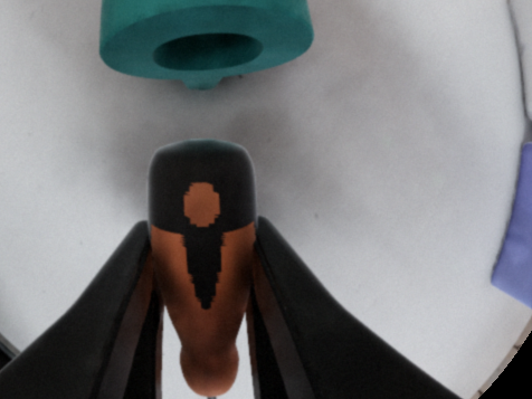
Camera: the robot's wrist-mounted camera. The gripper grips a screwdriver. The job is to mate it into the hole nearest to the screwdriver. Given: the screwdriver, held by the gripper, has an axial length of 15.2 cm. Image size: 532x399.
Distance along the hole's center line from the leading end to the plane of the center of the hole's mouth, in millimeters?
18.5 mm

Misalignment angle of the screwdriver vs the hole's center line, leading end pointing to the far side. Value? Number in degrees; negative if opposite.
-4.3

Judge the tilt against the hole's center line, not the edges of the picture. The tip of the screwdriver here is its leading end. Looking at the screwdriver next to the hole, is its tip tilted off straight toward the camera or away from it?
Its tip is tilted off toward the camera.

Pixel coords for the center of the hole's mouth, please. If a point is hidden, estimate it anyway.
[207, 55]

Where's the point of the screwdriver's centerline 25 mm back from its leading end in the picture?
[203, 249]

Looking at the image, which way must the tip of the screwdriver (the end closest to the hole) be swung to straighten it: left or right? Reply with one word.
left

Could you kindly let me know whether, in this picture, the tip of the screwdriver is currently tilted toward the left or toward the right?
The tip is tilted toward the right.

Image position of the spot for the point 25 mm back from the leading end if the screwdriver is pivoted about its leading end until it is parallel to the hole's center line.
[210, 253]

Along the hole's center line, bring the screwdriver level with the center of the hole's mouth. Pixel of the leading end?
[193, 52]

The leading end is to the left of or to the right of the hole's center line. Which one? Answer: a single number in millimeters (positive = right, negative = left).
-3.0

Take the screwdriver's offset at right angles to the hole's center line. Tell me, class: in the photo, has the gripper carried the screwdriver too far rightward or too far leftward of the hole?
It has carried it too far leftward.

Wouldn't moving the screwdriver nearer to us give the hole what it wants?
No

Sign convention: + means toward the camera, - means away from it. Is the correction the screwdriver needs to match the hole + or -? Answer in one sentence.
The correction is -.
